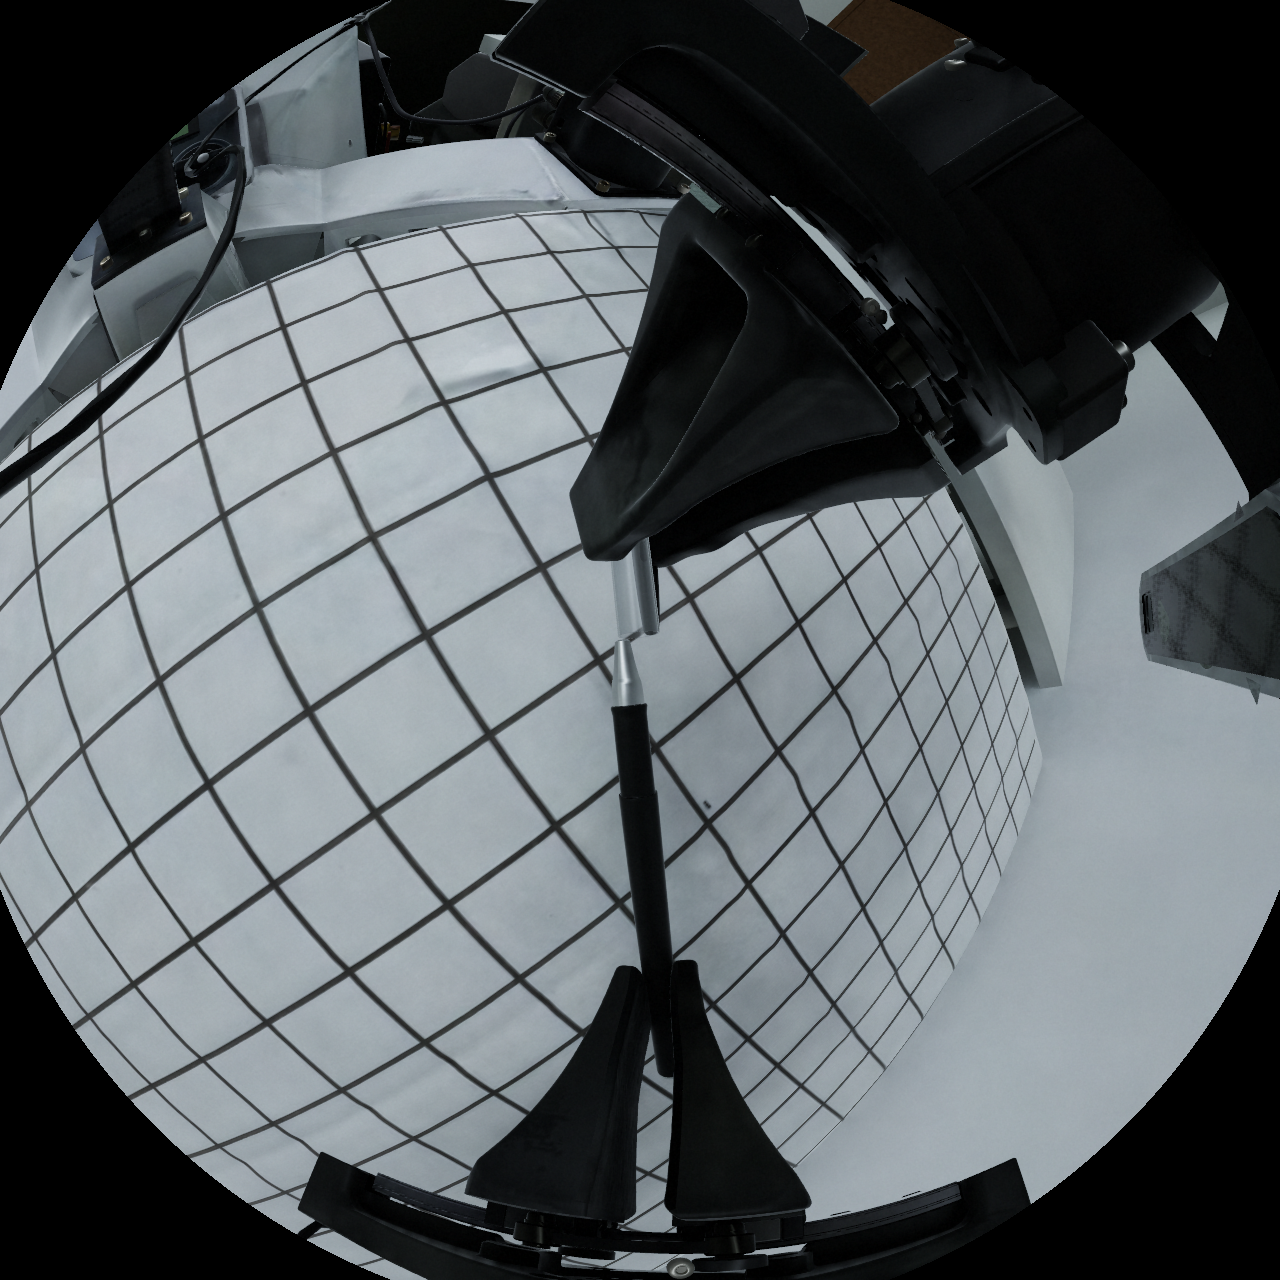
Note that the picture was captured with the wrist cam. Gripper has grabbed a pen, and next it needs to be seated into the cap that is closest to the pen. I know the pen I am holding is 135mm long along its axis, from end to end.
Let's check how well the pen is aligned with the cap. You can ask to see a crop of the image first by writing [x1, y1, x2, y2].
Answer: [530, 580, 710, 760]
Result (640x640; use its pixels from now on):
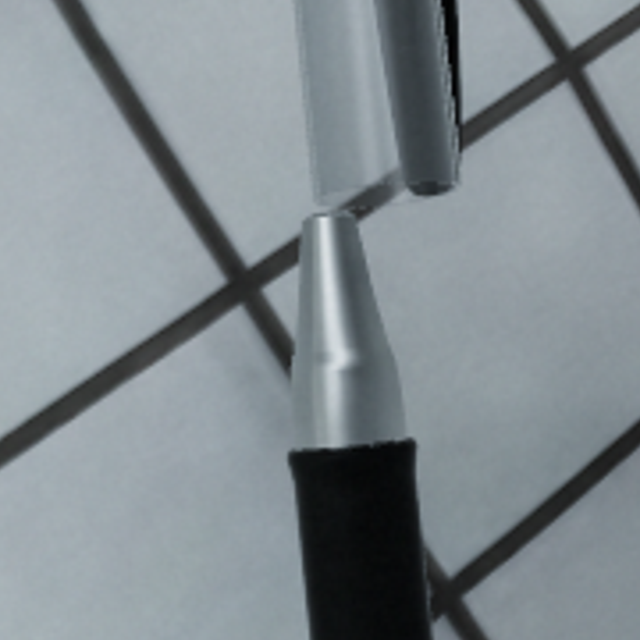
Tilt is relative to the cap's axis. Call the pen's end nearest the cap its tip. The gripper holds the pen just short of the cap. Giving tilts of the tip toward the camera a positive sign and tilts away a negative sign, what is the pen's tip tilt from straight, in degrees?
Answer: +4°
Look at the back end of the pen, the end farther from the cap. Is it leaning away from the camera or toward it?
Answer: Away
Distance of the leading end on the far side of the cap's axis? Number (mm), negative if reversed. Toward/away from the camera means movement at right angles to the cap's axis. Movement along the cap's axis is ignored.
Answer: 2.3
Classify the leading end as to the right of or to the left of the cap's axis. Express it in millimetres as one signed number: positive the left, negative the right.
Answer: 4.0
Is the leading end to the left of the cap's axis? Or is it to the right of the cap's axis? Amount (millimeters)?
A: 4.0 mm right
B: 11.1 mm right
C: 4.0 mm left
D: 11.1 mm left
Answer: C
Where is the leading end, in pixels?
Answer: (327, 213)
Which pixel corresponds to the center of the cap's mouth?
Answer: (387, 194)
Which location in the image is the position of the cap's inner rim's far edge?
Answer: (387, 204)
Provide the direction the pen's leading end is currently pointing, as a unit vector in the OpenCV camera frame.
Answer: [-0.10, -0.99, 0.06]
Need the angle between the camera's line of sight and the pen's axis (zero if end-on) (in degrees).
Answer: 86°
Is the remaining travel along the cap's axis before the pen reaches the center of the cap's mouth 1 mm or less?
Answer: yes
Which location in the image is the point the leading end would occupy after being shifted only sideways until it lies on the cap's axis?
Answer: (388, 201)
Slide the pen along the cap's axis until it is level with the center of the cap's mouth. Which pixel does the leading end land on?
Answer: (327, 206)
